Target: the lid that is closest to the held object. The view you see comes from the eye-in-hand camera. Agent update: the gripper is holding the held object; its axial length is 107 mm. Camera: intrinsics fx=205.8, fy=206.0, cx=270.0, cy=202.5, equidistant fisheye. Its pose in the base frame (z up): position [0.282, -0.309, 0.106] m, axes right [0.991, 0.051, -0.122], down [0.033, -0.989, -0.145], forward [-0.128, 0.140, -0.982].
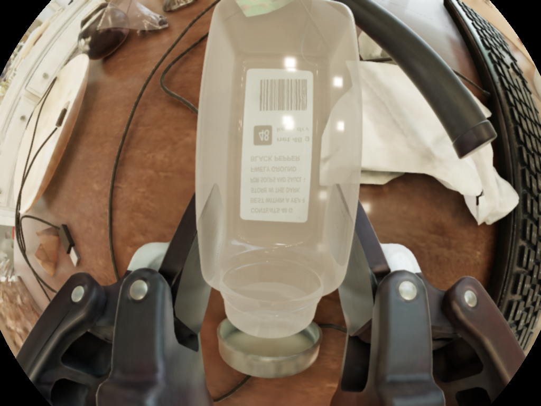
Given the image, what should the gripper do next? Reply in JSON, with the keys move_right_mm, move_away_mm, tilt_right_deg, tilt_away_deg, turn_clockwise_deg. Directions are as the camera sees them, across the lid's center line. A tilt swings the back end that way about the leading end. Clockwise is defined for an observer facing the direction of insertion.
{"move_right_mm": 0.4, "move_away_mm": 3.1, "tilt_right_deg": 0, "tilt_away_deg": 18, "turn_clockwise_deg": 0}

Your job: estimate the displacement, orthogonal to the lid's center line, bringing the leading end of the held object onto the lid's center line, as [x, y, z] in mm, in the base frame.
[0.1, 0.0, -3.1]

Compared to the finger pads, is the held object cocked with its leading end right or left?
left
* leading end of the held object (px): (270, 306)
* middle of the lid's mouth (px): (270, 329)
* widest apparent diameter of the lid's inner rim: 99 px
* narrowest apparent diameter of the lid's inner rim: 43 px
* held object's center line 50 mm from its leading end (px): (277, 179)
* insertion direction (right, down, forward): [-0.05, 0.99, -0.13]
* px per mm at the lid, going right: 2.3
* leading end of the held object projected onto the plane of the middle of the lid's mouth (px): (268, 333)
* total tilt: 18°
